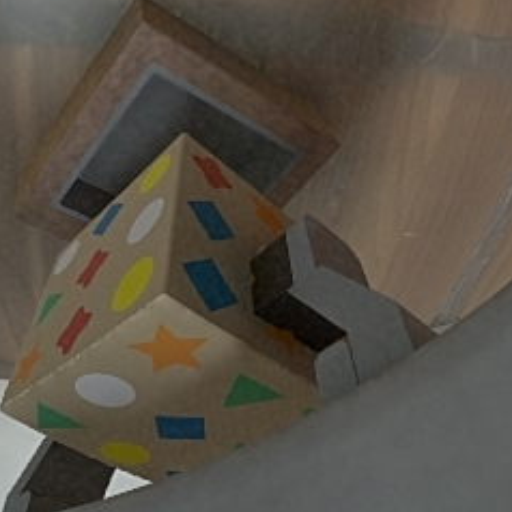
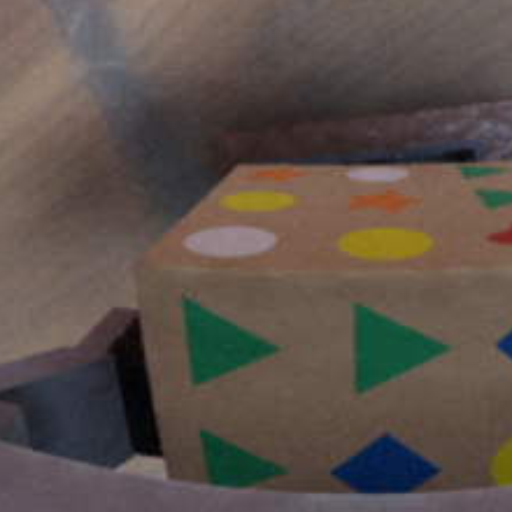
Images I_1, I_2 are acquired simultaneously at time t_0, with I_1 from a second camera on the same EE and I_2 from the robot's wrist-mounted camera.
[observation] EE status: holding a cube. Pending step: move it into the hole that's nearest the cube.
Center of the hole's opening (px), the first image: (177, 181)
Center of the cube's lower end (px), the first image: (192, 255)
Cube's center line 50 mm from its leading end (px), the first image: (182, 411)
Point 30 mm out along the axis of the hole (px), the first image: (190, 246)
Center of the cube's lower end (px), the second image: (377, 292)
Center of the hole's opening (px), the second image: (378, 268)
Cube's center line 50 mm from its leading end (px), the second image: (384, 451)
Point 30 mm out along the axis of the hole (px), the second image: (375, 294)
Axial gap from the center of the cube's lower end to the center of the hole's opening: 32.4 mm
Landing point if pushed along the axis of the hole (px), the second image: (380, 264)
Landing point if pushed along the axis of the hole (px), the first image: (178, 183)
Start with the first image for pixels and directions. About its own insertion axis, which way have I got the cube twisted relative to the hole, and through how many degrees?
Clockwise, through 6 degrees.
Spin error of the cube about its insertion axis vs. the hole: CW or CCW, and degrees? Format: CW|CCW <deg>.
CW 6
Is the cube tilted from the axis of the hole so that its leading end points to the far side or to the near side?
Far side
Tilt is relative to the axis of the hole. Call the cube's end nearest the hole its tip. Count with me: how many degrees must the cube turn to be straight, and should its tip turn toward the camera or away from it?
7 degrees, toward the camera.
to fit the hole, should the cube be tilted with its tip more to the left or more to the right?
left
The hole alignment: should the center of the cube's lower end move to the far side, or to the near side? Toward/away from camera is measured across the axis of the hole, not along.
Near side
